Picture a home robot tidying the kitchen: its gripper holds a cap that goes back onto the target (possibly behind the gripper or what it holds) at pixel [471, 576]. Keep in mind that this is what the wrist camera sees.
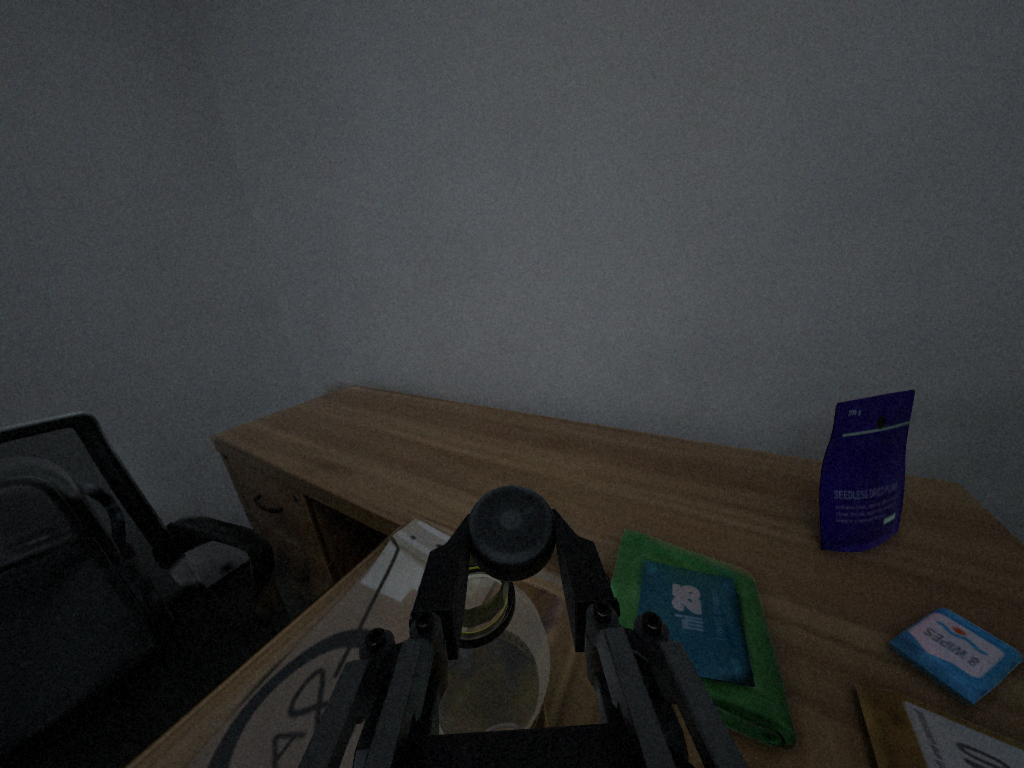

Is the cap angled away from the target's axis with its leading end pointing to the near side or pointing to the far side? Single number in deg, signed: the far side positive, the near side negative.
17
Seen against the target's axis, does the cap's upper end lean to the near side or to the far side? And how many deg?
17 deg to the near side
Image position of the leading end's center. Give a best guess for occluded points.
x=512, y=535
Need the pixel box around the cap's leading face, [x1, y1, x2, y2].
[468, 497, 555, 582]
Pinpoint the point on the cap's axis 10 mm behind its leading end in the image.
x=511, y=523
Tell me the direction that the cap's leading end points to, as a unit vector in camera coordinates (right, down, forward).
[0.04, 0.80, 0.59]
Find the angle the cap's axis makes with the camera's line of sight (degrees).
29
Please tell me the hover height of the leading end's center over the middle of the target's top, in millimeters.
23
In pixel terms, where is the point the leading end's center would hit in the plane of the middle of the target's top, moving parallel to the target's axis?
x=515, y=571
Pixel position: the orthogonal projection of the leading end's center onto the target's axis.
x=465, y=540
